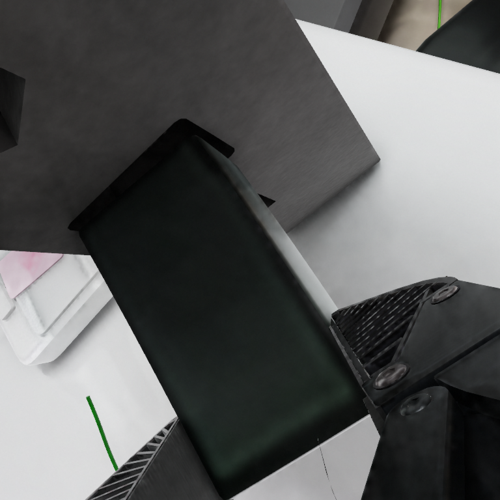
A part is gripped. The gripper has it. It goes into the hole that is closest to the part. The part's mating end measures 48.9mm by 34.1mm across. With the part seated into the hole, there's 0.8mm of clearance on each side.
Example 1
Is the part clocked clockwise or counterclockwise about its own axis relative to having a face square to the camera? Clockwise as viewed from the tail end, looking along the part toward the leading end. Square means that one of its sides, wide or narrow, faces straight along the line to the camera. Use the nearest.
Counterclockwise
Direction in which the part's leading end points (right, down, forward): [-0.53, -0.80, 0.28]
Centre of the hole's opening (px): (156, 187)
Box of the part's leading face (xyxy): [74, 129, 233, 242]
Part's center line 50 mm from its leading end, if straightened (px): (239, 323)
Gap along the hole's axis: 1.1 mm
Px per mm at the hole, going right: 3.1
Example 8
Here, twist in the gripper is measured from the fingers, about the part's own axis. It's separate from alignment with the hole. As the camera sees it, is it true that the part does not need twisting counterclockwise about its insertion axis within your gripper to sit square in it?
Yes
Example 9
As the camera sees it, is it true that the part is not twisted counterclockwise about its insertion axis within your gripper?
No
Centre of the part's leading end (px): (159, 193)
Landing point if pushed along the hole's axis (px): (158, 191)
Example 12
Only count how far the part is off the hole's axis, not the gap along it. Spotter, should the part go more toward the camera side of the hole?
Yes
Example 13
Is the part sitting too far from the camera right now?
Yes
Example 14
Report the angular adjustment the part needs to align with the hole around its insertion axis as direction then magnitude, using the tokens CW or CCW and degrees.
CCW 5.0
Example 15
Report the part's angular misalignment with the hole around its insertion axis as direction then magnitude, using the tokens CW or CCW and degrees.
CW 5.0
